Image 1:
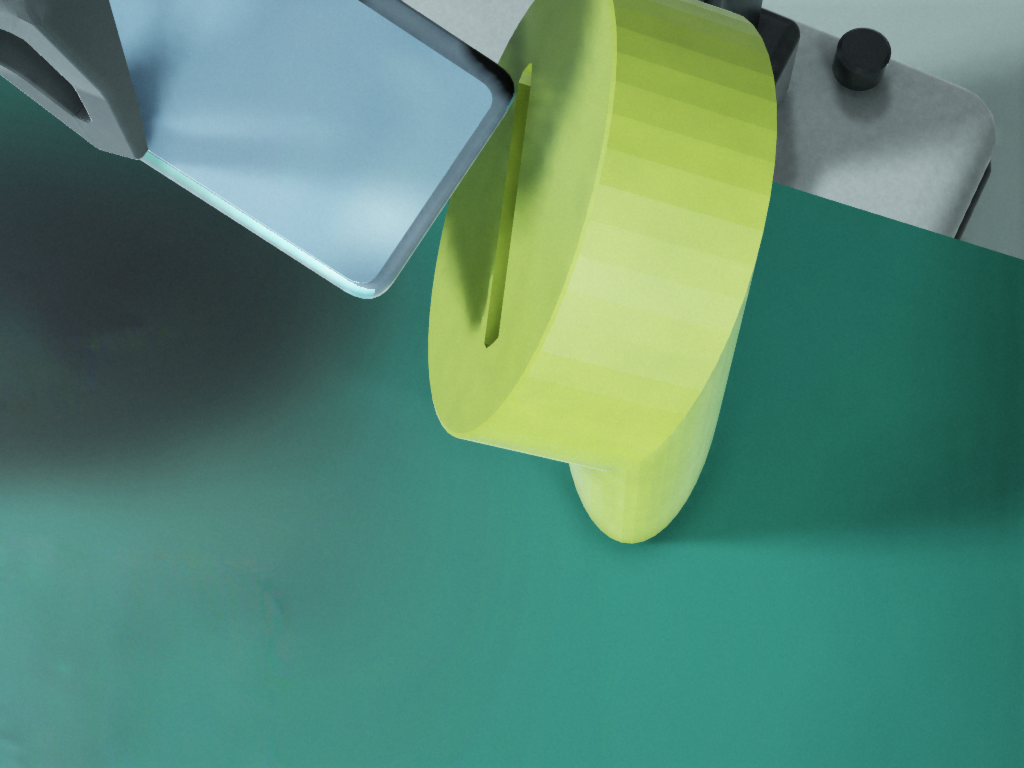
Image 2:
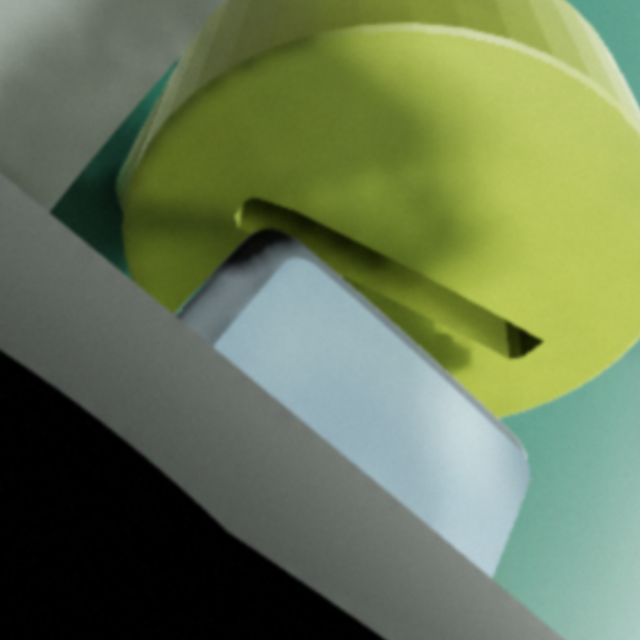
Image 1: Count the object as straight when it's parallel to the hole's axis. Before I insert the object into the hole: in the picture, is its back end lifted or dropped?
Lifted
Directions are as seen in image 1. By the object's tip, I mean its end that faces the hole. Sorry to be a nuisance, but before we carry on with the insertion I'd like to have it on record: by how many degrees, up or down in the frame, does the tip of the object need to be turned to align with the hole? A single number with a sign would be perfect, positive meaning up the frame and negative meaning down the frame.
+17°
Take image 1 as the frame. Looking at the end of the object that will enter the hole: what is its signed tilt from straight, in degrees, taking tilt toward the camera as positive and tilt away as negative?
16°
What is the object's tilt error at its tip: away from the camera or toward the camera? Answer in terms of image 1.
The tip is off by 16° toward the camera.
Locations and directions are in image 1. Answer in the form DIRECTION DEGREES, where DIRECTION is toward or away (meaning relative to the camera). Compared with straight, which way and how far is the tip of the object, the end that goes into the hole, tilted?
toward 16
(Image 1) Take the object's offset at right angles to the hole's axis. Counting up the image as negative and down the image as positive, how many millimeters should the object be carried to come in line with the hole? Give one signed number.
-1.7 mm
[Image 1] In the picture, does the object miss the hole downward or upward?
It misses downward in the picture.
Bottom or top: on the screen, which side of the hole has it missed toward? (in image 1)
bottom
